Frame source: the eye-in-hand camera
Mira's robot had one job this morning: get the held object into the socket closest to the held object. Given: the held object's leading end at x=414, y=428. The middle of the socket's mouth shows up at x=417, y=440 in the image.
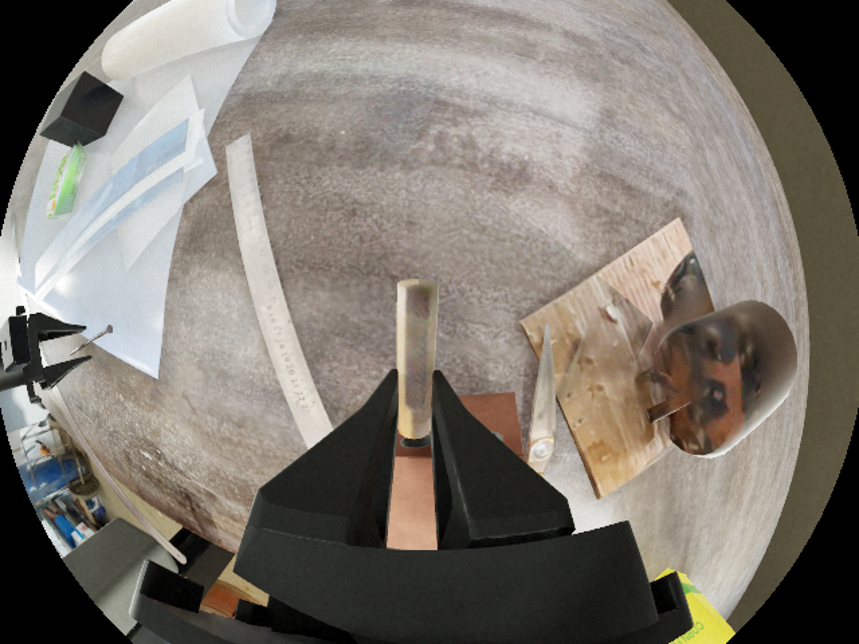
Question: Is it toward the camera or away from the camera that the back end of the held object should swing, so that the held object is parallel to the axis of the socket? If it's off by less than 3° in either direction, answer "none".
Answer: Away

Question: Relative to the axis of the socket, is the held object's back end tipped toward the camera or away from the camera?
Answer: Toward

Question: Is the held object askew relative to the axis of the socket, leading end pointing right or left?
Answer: Left

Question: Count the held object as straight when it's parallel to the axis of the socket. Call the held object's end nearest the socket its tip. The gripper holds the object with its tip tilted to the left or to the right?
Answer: The tip is tilted to the left.

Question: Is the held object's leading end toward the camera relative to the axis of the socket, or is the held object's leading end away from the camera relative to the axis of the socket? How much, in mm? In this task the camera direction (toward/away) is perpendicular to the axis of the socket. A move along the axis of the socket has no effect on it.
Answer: 8.0 mm toward
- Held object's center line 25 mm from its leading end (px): x=415, y=379
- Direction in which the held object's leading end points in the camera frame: [-0.04, 0.93, 0.36]
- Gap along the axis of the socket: 9.8 mm
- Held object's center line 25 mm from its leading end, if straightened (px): x=406, y=372
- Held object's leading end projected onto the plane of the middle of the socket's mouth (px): x=417, y=448
